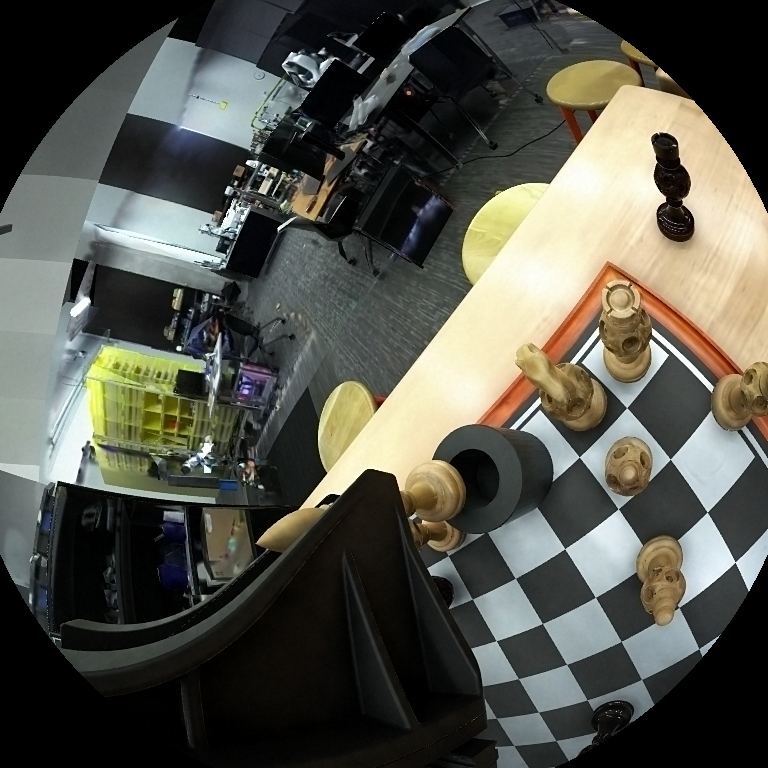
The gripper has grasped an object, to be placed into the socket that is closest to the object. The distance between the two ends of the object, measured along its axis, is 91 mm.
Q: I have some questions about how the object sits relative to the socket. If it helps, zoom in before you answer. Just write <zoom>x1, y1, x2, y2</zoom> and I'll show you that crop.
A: <zoom>130, 260, 560, 690</zoom>
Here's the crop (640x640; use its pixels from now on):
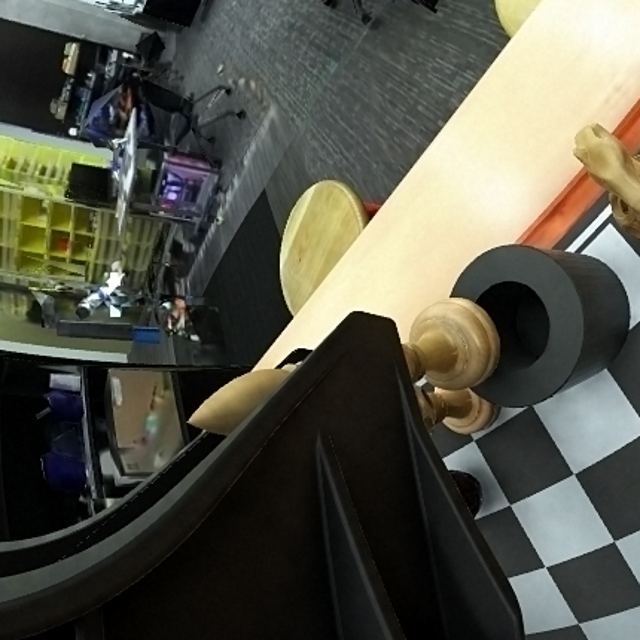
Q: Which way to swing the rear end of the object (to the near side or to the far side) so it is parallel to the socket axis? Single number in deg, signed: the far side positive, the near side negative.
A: 3
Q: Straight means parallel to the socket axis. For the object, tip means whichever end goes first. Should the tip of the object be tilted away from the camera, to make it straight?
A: No
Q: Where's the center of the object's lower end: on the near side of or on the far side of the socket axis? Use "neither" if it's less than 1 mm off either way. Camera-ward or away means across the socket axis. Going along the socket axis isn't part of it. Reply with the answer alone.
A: Far side
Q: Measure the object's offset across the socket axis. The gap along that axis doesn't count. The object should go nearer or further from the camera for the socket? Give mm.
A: Nearer, 10.2 mm.
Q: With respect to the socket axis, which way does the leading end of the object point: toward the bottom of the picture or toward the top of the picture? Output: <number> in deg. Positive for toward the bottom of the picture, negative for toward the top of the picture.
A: -9
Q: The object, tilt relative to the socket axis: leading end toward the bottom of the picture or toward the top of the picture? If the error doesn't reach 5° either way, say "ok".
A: Up
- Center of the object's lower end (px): (460, 342)
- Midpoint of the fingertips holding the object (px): (337, 337)
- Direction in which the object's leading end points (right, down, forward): [0.69, 0.06, 0.72]
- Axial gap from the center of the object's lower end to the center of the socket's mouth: 13.3 mm
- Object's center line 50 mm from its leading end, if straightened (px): (333, 354)
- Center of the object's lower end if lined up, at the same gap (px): (485, 330)
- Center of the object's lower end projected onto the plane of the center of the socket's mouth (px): (483, 338)
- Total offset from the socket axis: 10.6 mm
